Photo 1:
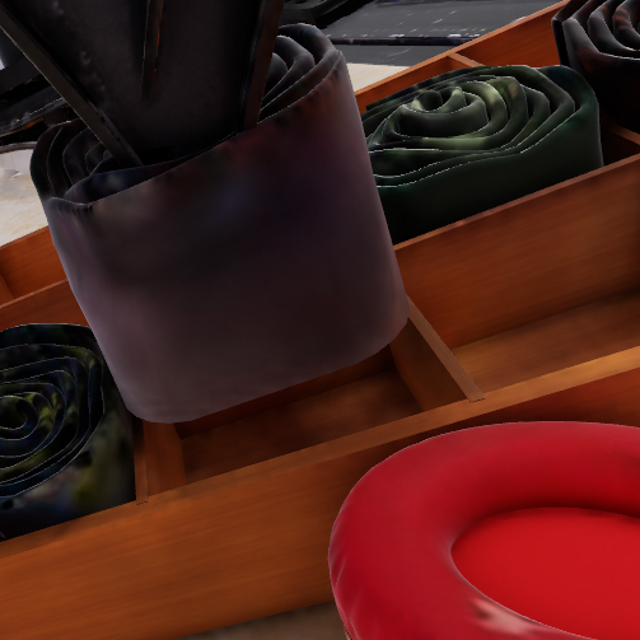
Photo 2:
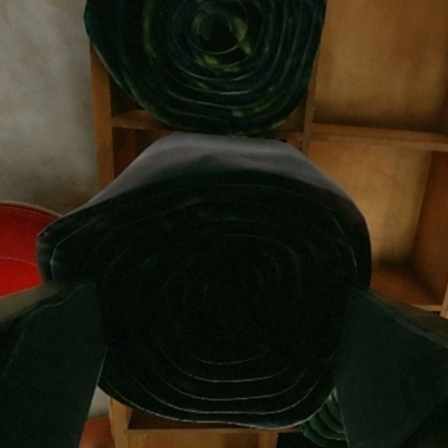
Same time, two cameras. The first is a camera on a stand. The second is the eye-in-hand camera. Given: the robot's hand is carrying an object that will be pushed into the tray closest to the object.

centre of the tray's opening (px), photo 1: (268, 367)
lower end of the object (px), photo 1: (248, 325)
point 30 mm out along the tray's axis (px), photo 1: (237, 283)
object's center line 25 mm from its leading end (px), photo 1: (220, 255)
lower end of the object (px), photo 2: (224, 228)
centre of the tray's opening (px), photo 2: (207, 222)
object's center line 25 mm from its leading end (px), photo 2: (224, 251)
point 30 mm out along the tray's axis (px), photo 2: (203, 247)
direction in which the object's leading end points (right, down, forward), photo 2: [-0.09, -0.34, 0.94]
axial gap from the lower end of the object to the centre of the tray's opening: 11.1 mm
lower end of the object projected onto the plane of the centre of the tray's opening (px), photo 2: (224, 220)
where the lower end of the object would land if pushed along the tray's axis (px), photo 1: (259, 355)
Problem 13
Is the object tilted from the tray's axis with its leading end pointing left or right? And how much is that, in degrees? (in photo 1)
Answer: right, 1°
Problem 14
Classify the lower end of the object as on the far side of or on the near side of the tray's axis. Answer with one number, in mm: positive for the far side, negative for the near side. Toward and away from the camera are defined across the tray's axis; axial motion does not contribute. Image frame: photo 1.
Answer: 8.0
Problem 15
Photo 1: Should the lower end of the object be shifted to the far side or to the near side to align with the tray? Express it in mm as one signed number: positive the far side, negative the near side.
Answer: -8.0
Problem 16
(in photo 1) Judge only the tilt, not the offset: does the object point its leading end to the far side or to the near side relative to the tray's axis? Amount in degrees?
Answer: 0°
